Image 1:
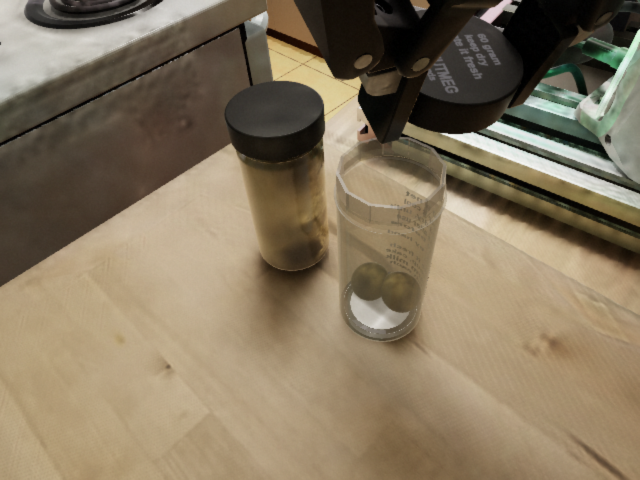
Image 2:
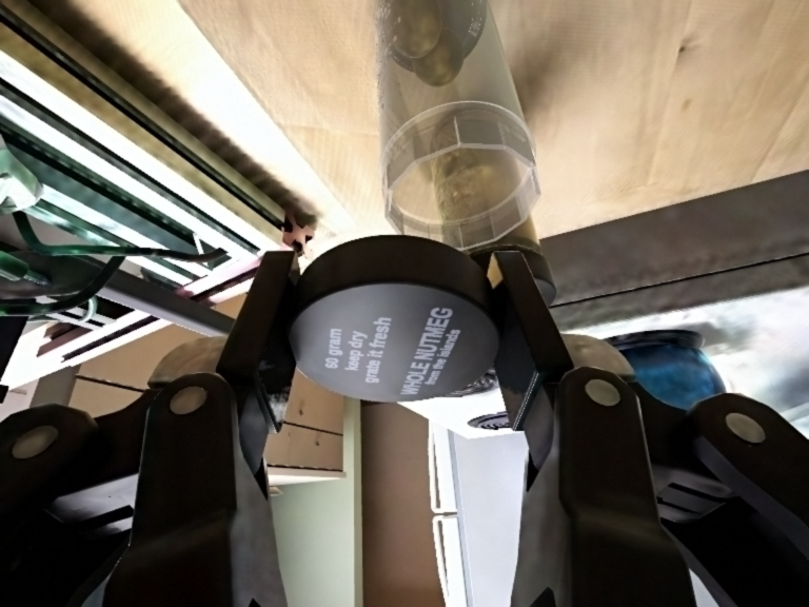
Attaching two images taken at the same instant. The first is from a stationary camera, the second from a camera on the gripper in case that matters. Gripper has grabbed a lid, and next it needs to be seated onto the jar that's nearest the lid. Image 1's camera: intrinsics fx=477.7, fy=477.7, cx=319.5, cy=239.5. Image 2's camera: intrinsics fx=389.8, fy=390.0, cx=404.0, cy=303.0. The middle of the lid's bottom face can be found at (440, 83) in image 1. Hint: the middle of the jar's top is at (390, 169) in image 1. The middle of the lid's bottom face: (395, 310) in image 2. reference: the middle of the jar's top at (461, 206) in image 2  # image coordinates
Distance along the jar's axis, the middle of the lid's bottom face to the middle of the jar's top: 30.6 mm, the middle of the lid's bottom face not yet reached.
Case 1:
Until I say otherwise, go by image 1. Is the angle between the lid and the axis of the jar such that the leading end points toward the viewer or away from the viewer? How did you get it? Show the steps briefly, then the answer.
Leading end at (440, 83)
10 mm back along its center line: (448, 60)
If it were straight, that would be at (443, 57)
The difference has a component of 2.2 px toward the viewer
At about 1.46 px/mm, that's 2.2 / 1.46 = 1.5 mm
Its rear end leans asin(1.5 / 10) = 9° that way, so its leading end points away from the viewer
So: Away
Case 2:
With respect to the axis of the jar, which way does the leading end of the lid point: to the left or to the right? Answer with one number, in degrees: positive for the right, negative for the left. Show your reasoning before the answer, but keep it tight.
Leading end at (440, 83)
10 mm back along its center line: (448, 60)
If it were straight, that would be at (443, 57)
The difference has a component of 5.0 px to the right
At about 2.92 px/mm, that's 5.0 / 2.92 = 1.7 mm
Its rear end leans asin(1.7 / 10) = 10° that way, so its leading end points to the left
So: -10
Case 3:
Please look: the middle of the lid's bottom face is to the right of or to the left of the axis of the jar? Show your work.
Leading end at (440, 83), jar at (390, 169)
Gap along the axis ≈ 30.6 mm
Pushed straight on, it lands at (430, 149)
Its miss has a component of 37.5 px to the right
Scale that way ≈ 2.48 px/mm
Offset = 37.5 / 2.48 = 15.1 mm
So: Right
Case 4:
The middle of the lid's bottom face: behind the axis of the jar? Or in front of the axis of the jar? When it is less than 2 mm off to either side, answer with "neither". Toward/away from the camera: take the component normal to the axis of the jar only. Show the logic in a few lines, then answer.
Image 1: leading end at (440, 83), jar at (390, 169)
Image 2: leading end at (395, 310), jar at (461, 206)
Let g be the gap along the axis, d the offset away from image 1's camera, and s the offset to the right in image 1
s ≈ 15.1 mm
In image 1 it looks 32.2 mm out along the axis: 0.75 g + 0.66 d - 0.03 s = 32.2
In image 2 it looks -21.0 mm across the axis (right is positive): -0.76 d - 0.65 s = -21.0
Solving: g = 30.6 mm, d = 14.7 mm
So: Behind
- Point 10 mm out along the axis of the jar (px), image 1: (392, 149)
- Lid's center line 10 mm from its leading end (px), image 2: (394, 343)
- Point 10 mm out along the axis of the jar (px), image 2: (466, 234)
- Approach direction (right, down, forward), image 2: [-0.06, -0.89, 0.46]
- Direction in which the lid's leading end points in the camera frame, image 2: [-0.01, -0.76, 0.65]
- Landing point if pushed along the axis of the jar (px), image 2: (389, 217)
